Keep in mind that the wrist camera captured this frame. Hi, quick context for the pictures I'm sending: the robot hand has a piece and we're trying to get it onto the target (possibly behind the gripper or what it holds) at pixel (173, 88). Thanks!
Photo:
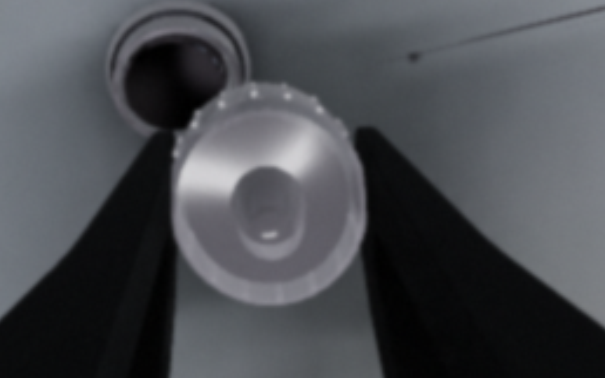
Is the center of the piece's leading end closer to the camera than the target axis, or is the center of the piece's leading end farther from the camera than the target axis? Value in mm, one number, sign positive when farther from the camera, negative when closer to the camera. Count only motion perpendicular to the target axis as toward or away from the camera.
4.2
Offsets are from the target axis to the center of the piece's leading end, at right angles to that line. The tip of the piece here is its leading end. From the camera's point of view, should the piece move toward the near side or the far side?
Toward the near side.
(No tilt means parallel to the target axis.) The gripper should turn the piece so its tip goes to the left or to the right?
So the tip goes to the left.
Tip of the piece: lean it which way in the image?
Left
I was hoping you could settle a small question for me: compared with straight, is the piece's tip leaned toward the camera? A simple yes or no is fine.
No
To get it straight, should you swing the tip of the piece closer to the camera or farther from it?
closer
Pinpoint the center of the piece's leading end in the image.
(264, 175)
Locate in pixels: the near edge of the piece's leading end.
(260, 79)
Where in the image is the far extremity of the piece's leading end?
(267, 275)
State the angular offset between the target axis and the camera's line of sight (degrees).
31.6°
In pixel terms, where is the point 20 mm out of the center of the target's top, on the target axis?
(169, 154)
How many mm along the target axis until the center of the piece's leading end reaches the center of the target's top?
21.1 mm
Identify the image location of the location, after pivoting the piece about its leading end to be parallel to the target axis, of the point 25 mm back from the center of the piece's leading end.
(284, 308)
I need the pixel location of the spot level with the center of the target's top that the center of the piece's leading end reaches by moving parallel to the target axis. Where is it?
(253, 103)
